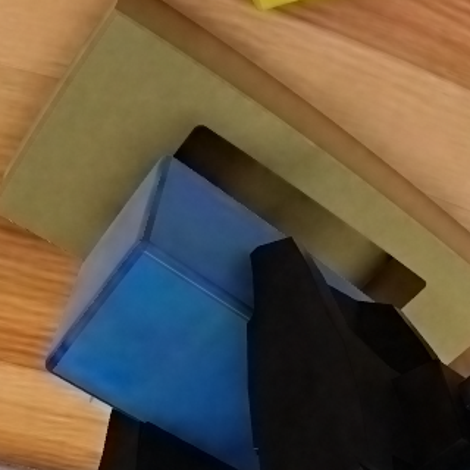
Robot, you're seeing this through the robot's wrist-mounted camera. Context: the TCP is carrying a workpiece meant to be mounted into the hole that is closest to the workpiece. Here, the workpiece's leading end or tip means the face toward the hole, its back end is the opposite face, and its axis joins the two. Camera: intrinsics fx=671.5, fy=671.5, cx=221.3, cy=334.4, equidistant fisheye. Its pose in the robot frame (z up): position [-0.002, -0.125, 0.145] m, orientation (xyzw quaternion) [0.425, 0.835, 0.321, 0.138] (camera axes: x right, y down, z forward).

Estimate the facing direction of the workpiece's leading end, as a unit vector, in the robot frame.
[-0.04, 0.10, -0.99]
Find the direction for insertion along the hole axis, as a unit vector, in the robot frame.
[0.00, 0.00, -1.00]
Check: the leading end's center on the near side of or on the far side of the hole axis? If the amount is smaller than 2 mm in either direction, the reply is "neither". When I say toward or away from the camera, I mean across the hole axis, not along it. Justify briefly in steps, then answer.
Leading end at (258, 301), hole at (278, 261)
Gap along the axis ≈ 19.8 mm
Pushed straight in, it lands at (250, 241)
Its miss has a component of 23.5 px to the near side
Scale that way ≈ 3.98 px/mm
Offset = 23.5 / 3.98 = 5.9 mm
Answer: near side
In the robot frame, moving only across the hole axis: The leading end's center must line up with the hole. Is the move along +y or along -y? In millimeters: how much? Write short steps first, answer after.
Move right ≈ 5.0 mm, along [-0.73, 0.68, 0.00]
Move to the far side ≈ 5.9 mm, along [0.68, 0.73, 0.00]
y: 5.0 × 0.68 + 5.9 × 0.73 = 7.7 mm
Answer: +y, 7.7 mm
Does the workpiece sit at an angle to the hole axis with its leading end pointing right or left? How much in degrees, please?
right, 5°
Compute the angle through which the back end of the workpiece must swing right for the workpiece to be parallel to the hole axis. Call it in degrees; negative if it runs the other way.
5
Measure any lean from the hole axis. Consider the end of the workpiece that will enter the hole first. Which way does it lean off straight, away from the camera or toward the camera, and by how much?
Away from the camera, 3°
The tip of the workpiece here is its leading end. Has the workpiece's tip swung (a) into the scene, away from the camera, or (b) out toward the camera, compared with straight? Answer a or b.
a
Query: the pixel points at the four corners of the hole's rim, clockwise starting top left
(199, 122), (429, 283), (336, 367), (109, 239)
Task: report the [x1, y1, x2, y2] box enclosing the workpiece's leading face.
[78, 149, 426, 416]
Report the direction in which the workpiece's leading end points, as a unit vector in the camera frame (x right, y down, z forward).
[0.06, -0.63, 0.77]
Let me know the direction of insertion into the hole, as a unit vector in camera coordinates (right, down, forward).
[-0.04, -0.65, 0.76]
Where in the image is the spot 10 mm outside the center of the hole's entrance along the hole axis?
(283, 289)
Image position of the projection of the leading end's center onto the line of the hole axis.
(289, 321)
